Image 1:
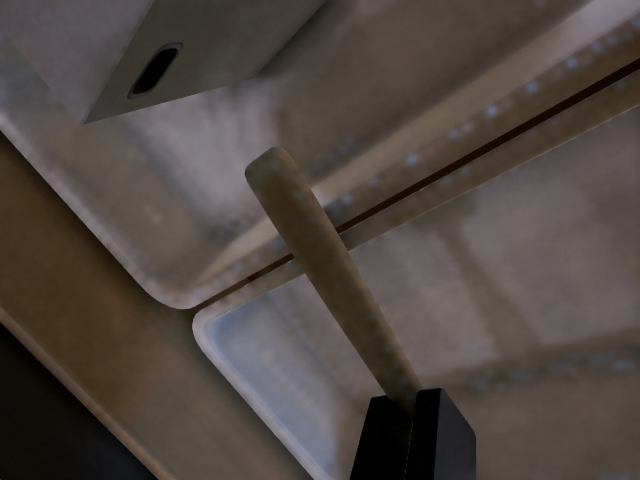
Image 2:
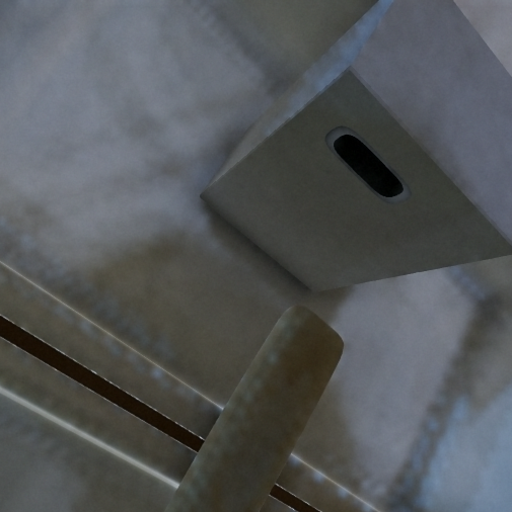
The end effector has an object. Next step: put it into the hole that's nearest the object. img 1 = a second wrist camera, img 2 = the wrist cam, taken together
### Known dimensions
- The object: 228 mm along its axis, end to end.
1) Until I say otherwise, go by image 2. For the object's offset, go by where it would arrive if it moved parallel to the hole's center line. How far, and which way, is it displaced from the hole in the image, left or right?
7.0 mm right
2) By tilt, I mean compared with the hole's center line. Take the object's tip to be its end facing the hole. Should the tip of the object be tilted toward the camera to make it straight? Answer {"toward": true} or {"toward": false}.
{"toward": true}
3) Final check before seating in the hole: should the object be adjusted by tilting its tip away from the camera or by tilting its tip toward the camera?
It should be adjusted by tilting its tip 5° toward the camera.
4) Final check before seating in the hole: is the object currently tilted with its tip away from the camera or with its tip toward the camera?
It is tilted with its tip 5° away from the camera.
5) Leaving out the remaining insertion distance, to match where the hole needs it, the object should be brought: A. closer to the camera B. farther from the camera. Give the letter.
A
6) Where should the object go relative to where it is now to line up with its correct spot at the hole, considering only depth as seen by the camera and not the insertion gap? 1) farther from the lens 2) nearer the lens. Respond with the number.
2
